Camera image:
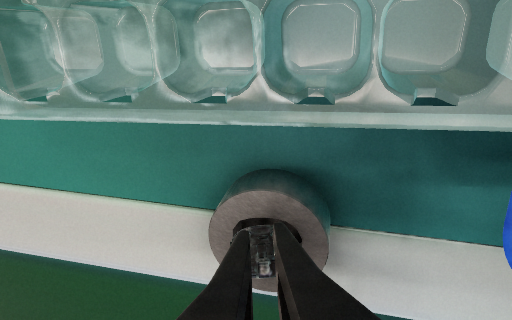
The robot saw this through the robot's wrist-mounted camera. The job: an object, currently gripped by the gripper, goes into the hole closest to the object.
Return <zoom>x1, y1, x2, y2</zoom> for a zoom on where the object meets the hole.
<zoom>180, 160, 340, 320</zoom>
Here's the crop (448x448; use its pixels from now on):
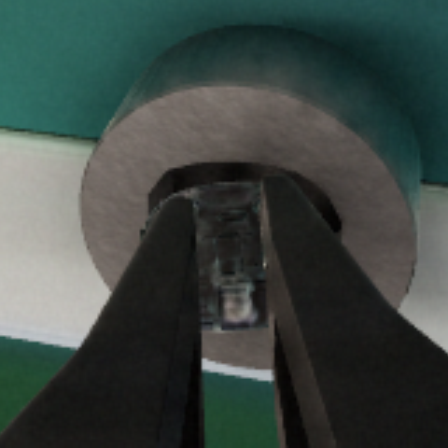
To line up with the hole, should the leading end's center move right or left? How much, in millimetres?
Right, 0.3 mm
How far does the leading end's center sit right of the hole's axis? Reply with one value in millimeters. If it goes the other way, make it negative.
-0.3
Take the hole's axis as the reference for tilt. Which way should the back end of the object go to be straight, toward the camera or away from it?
Away from the camera, by 12°.
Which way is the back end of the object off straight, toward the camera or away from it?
Toward the camera, by 12°.
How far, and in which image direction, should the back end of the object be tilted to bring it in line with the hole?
11° to the left
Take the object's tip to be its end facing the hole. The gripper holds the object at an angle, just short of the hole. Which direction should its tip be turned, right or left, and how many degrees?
Right, 11 degrees
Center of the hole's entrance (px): (241, 236)
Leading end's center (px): (232, 256)
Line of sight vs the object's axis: 29°
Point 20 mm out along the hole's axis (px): (209, 339)
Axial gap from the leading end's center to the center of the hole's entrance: 4.1 mm
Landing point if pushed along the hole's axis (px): (238, 237)
